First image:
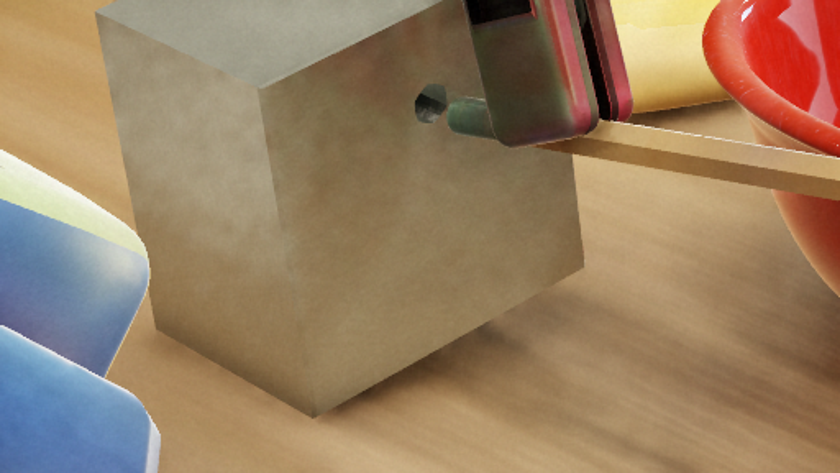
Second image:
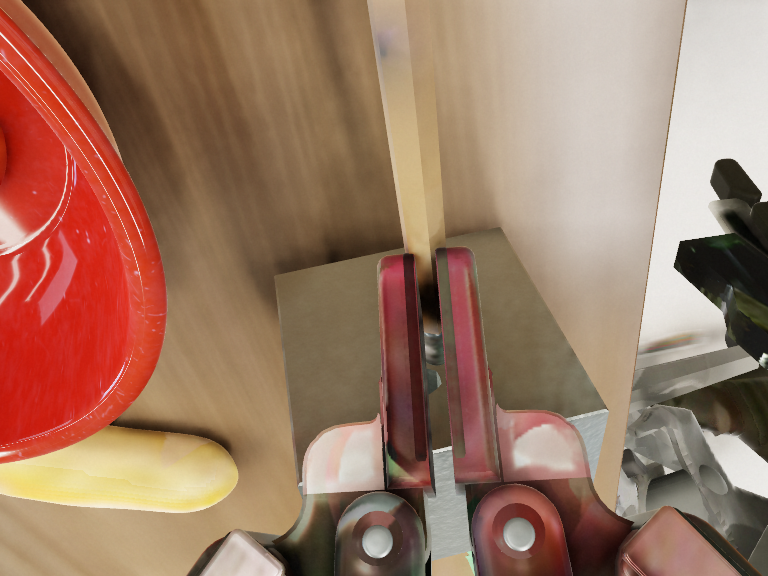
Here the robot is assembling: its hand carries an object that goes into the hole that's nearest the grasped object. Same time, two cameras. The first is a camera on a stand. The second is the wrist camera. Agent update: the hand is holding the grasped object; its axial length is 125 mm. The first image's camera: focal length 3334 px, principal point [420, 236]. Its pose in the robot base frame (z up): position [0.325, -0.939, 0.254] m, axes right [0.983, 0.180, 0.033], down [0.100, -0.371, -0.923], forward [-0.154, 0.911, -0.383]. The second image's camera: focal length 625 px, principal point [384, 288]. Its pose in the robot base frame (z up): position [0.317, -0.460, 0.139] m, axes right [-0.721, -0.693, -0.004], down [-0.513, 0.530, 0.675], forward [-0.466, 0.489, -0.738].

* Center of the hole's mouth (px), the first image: [430, 103]
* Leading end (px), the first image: [458, 114]
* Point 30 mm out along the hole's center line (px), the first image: [542, 153]
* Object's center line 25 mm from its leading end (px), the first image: [554, 131]
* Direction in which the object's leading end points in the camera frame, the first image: [-0.65, -0.14, 0.75]
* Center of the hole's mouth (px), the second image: [424, 381]
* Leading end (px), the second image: [436, 353]
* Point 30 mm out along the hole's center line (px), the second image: [414, 284]
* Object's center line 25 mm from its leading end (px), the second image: [429, 283]
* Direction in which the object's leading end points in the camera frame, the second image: [0.12, 0.60, 0.79]
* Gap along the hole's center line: 12 mm
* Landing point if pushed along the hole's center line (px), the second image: [439, 387]
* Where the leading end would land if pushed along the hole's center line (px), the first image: [416, 96]

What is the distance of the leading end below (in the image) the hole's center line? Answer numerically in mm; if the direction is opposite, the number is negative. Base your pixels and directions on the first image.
0

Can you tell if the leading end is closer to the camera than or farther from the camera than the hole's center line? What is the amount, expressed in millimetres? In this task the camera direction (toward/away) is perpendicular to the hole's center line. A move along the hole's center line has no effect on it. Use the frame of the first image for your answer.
4 mm closer

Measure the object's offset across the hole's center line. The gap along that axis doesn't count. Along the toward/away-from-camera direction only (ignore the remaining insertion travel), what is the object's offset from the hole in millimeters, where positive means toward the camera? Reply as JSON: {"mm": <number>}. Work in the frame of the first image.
{"mm": 4}

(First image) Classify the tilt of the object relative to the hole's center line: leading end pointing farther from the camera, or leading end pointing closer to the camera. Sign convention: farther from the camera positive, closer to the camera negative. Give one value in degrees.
4
